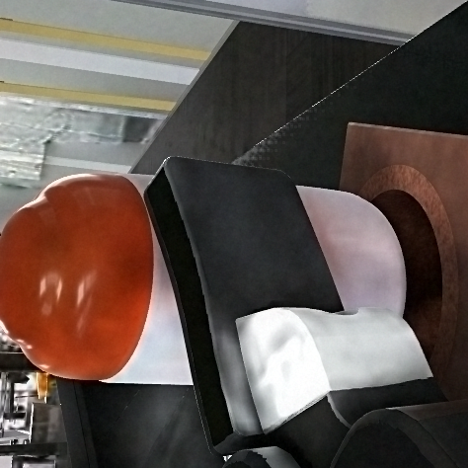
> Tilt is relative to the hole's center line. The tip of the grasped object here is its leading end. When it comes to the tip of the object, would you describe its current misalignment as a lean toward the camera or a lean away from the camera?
Away
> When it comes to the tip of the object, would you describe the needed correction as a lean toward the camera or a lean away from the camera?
Toward
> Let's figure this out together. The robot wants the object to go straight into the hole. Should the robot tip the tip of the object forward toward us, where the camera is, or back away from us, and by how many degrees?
Forward toward us, 17 degrees.
